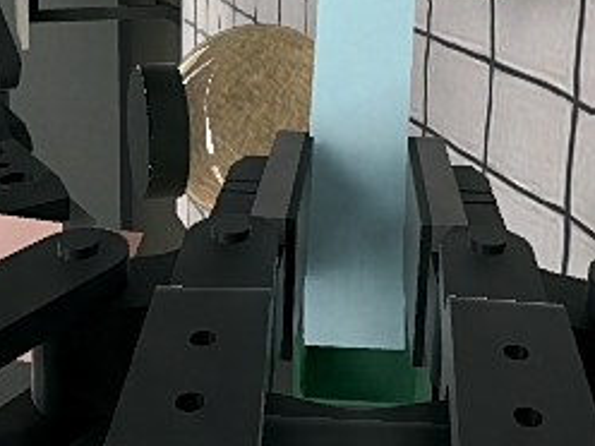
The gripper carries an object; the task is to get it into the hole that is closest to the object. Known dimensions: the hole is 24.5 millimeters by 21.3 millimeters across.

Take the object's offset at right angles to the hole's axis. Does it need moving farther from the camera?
Yes.
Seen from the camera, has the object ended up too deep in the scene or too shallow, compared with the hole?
Too shallow
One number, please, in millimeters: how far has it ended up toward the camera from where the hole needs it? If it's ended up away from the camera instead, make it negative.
+5 mm
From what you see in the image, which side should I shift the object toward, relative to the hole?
The right
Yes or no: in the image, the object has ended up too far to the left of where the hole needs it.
Yes
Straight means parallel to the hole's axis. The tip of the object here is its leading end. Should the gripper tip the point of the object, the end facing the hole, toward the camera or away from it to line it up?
Away from it
